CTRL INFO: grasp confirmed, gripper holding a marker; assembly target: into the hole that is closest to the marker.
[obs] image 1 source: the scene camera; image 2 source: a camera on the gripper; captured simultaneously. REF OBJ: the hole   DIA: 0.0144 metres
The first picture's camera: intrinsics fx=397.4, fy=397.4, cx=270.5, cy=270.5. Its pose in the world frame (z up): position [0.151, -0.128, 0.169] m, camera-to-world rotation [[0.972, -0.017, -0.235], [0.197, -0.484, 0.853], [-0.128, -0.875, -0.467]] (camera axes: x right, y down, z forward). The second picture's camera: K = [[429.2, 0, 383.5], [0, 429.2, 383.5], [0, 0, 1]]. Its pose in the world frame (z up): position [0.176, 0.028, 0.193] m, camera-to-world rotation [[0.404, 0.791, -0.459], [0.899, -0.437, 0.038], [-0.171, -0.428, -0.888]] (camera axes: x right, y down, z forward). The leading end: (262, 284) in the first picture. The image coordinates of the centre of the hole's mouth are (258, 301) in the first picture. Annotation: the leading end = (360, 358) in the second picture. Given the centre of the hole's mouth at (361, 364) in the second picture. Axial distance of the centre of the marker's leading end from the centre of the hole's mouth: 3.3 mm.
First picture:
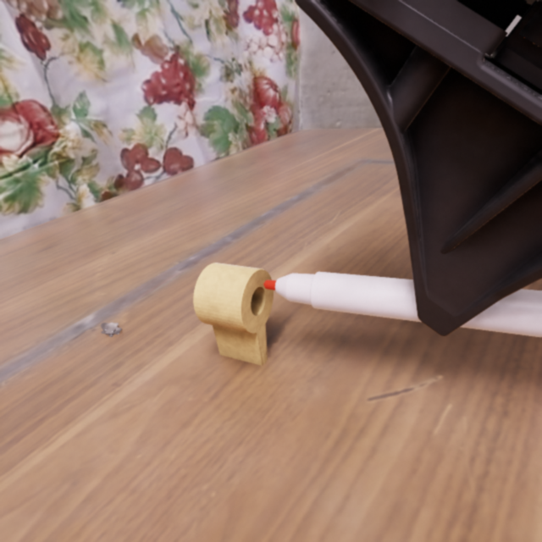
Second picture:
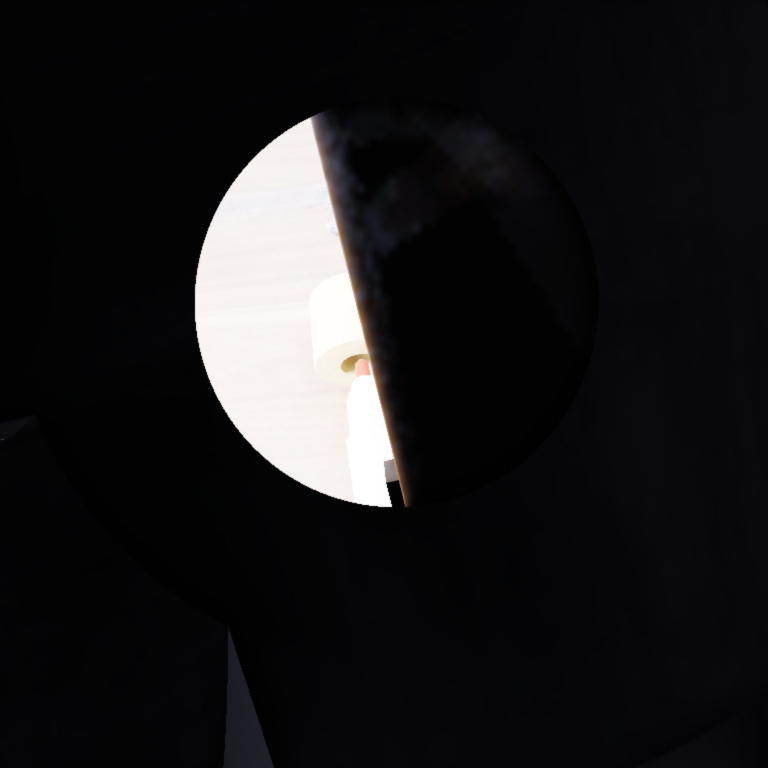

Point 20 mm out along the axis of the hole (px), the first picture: (295, 307)
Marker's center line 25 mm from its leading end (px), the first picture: (312, 289)
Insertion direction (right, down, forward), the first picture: [-0.88, -0.12, 0.46]
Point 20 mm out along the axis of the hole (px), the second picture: (368, 418)
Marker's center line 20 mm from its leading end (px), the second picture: (370, 414)
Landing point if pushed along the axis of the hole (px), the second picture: (359, 350)
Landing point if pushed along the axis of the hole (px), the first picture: (257, 283)
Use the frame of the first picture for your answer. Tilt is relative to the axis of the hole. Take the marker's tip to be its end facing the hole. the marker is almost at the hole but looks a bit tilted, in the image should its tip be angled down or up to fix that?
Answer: its tip should be angled up.
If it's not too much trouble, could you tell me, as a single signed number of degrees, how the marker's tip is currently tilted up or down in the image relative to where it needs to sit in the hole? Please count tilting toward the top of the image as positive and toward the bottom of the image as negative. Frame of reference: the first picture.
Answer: -2°
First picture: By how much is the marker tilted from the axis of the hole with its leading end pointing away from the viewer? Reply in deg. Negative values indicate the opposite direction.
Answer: -1
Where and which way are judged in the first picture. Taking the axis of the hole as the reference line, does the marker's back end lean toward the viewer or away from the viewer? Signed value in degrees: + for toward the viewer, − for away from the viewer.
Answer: -1
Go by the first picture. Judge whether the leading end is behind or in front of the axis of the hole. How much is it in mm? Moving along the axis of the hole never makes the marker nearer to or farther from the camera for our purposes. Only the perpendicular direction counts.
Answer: 4.3 mm in front
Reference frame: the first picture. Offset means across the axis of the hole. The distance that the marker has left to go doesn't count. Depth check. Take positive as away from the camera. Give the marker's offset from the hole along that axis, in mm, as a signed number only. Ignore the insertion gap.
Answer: -4.3
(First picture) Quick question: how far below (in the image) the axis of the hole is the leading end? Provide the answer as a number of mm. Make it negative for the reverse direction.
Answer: -8.6
